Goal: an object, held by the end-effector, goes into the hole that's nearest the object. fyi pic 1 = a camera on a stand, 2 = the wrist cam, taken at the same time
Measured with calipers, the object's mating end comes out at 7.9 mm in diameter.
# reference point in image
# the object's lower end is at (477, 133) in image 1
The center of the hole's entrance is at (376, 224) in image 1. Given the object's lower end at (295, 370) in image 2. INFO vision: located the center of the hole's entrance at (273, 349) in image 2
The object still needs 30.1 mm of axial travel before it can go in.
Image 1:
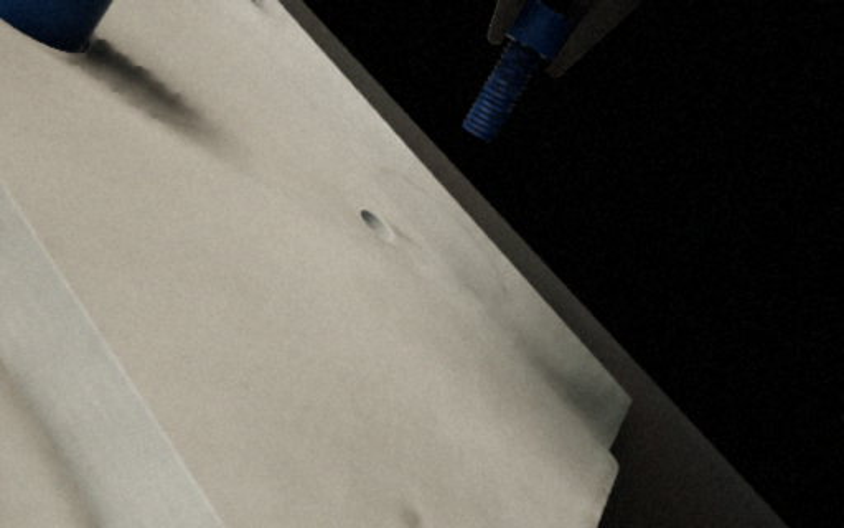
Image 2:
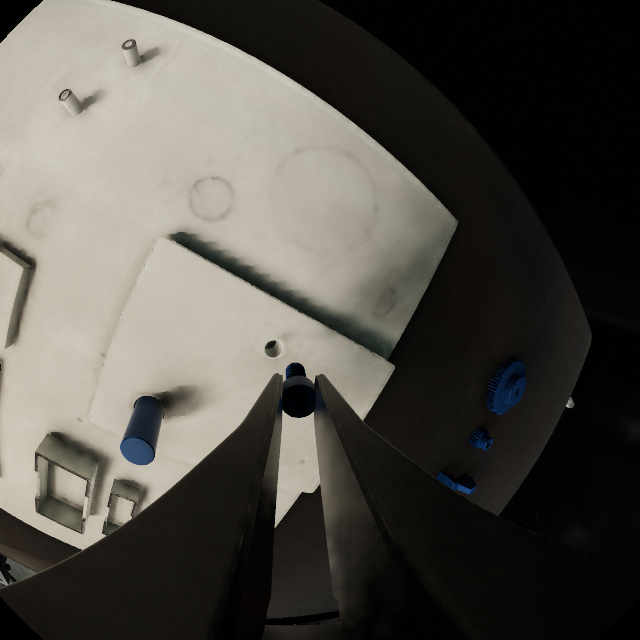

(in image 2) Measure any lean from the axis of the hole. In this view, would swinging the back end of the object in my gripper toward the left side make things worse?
Yes

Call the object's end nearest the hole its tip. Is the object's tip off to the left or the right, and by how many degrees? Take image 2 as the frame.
The right, 13.3°

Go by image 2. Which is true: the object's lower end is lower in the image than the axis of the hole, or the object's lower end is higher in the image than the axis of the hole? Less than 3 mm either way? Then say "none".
none

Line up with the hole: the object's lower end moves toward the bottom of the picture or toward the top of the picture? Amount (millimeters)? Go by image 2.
down, 0.2 mm

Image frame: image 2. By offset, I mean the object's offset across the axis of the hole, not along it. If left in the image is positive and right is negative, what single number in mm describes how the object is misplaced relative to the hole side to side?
-2.6 mm

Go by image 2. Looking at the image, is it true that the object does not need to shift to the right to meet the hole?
Yes

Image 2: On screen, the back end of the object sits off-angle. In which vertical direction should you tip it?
Down

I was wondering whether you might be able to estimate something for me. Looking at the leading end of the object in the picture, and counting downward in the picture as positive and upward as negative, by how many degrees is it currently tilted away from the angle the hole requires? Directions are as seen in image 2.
+2.5°

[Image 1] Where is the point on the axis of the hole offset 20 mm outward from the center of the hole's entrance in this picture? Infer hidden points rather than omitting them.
(436, 160)

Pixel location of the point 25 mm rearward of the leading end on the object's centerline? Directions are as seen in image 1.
(540, 23)

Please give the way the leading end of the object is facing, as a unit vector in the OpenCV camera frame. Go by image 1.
[-0.48, 0.81, 0.33]

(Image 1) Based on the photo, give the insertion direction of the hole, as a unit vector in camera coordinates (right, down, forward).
[-0.67, 0.67, 0.32]

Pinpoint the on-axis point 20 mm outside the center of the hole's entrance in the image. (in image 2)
(283, 363)

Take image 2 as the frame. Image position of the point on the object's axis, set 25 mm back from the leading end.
(298, 398)

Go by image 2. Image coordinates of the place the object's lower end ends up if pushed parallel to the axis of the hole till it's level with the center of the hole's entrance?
(278, 348)

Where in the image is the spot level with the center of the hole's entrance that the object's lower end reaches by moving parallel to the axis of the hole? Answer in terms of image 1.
(385, 231)

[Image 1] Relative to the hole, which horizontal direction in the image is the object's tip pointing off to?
Right

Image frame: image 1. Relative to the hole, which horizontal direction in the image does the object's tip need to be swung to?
Left
